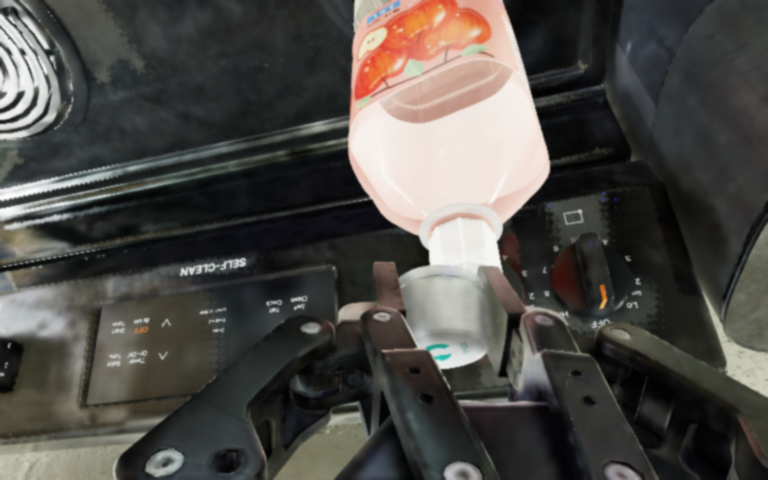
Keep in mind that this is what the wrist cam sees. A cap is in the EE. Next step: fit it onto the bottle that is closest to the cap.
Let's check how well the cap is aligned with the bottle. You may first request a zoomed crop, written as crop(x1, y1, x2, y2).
crop(310, 170, 540, 400)
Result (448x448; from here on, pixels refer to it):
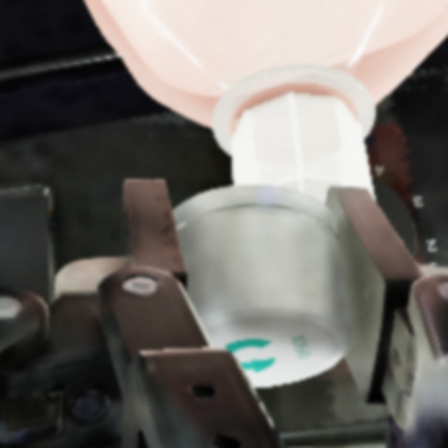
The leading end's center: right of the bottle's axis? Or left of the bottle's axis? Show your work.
Leading end at [247, 232], bottle at [304, 213]
Gap along the axis ≈ 9.1 mm
Pushed straight on, it lands at [243, 190]
Its miss has a component of 58.6 px left
Scale that way ≈ 5.39 px/mm
Offset = 58.6 / 5.39 = 10.9 mm
Answer: Left
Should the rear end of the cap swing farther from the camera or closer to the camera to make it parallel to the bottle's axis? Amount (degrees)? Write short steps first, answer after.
Leading end at [247, 232]
20 mm back along its center line: [257, 335]
If it were straight, that would be at [256, 335]
The difference has a component of 0.8 px farther from the camera
At about 2.74 px/mm, that's 0.8 / 2.74 = 0.3 mm
Its rear end leans asin(0.3 / 20) = 1° that way, so its leading end points closer to the camera
Answer: 1° closer
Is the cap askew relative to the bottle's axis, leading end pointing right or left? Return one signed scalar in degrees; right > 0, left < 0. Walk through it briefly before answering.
Leading end at [247, 232]
20 mm back along its center line: [257, 335]
If it were straight, that would be at [256, 335]
The difference has a component of 1.3 px right
At about 6.09 px/mm, that's 1.3 / 6.09 = 0.2 mm
Its rear end leans asin(0.2 / 20) = 1° that way, so its leading end points left
Answer: -1
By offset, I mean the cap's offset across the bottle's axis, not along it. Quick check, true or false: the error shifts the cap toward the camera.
True
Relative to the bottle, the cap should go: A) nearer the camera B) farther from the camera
B
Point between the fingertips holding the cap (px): [240, 232]
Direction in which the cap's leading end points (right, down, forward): [-0.02, -0.79, 0.61]
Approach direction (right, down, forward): [-0.01, -0.79, 0.62]
